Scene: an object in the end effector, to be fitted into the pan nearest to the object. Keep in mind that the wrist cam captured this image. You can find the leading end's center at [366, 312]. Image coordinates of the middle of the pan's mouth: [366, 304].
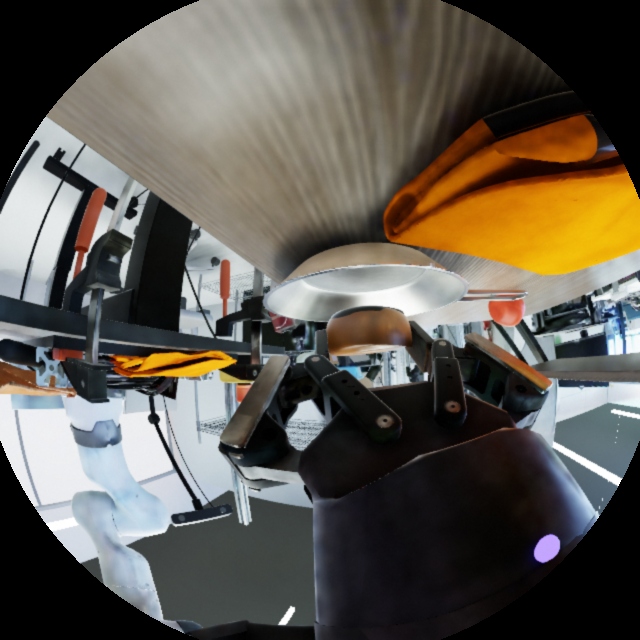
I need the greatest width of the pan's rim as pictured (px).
195

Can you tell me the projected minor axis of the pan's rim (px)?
52

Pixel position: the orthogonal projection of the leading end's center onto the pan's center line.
[367, 309]

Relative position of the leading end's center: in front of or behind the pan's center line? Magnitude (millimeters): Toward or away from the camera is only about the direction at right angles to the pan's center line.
Unclear from this view: probably between 7.0 mm behind and 20.0 mm behind. A closer look or another angle would help.

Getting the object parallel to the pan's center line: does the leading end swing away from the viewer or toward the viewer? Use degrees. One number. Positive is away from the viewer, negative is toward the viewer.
-2

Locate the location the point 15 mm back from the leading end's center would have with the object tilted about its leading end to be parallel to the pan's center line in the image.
[368, 333]

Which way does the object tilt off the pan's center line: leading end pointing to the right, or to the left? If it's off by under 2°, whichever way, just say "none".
none

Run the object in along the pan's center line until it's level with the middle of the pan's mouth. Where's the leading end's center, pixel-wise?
[366, 307]

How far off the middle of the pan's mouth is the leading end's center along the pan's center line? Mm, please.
3.2 mm

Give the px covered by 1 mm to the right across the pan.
1.5

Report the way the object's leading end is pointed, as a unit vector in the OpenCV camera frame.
[-0.05, -0.98, 0.21]

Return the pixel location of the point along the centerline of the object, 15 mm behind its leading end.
[368, 332]

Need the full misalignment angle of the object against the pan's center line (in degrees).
2
